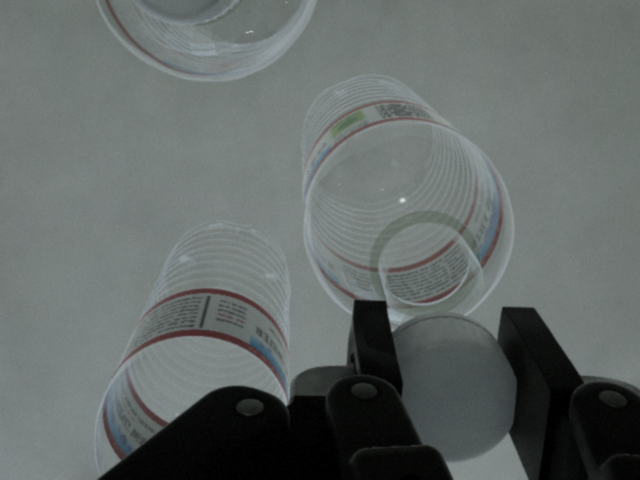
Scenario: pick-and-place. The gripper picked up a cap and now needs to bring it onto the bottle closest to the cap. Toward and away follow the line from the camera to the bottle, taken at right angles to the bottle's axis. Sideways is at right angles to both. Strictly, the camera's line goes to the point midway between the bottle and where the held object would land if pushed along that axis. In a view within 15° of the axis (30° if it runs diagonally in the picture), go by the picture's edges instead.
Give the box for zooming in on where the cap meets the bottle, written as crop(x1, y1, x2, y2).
crop(230, 110, 570, 450)
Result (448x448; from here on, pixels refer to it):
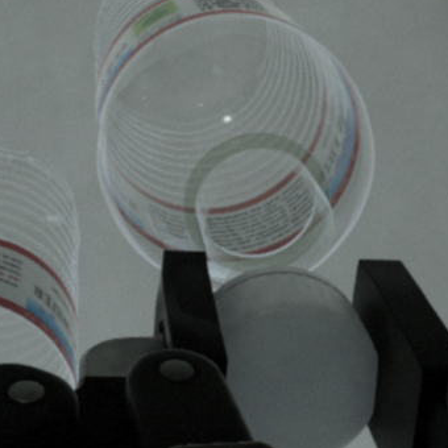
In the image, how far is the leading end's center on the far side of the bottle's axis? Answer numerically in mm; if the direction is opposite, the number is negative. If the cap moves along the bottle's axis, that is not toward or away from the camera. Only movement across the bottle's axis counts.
7.2
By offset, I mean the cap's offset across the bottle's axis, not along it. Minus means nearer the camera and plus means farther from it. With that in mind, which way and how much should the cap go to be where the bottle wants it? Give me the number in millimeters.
-7.2 mm
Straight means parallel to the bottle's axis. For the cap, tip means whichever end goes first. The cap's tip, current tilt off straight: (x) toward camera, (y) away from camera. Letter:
y
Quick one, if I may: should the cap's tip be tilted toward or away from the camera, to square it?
Toward
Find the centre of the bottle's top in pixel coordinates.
(257, 205)
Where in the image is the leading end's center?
(275, 346)
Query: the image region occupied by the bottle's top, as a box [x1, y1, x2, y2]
[183, 134, 330, 273]
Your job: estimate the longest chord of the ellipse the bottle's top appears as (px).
149
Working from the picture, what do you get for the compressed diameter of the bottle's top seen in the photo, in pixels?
136
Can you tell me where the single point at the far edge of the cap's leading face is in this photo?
(306, 417)
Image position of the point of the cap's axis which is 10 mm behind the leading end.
(286, 374)
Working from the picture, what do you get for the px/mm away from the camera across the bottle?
4.6
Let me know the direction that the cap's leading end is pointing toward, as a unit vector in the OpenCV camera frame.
[-0.02, -0.27, 0.96]
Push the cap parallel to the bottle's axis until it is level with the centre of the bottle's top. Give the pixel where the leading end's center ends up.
(238, 248)
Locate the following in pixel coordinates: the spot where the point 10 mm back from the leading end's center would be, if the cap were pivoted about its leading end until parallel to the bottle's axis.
(287, 377)
